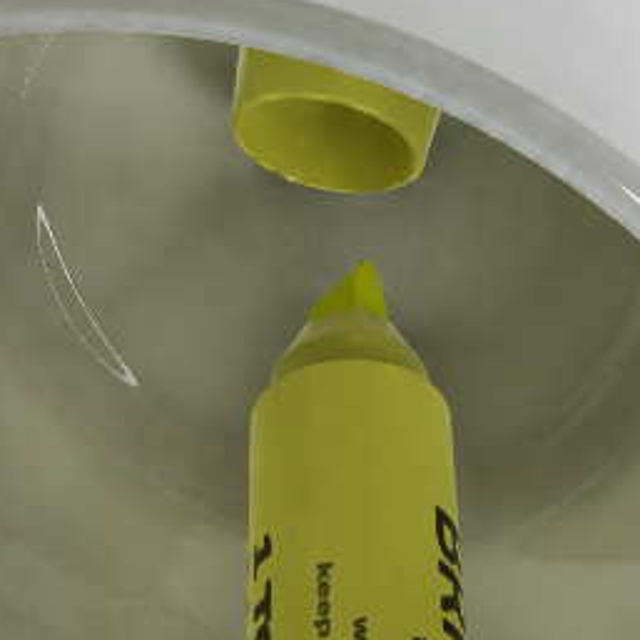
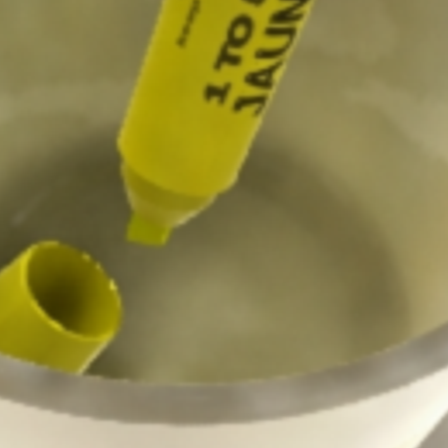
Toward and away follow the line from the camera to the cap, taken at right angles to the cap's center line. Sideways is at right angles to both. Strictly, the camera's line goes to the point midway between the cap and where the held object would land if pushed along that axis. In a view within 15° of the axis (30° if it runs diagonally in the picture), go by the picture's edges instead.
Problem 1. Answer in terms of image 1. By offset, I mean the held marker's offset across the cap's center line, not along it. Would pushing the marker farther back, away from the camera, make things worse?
Yes
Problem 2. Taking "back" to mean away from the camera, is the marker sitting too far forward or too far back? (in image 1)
too far back
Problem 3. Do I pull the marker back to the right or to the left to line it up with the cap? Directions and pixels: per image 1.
left
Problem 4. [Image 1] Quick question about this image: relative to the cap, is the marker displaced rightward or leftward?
It's displaced rightward.
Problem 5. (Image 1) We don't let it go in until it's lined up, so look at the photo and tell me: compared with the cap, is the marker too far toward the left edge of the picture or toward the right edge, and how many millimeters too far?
Toward the right edge, 4.2 mm
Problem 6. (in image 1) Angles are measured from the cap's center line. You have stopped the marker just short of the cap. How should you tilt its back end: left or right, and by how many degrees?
Left, 10°
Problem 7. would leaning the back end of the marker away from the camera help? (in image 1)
yes
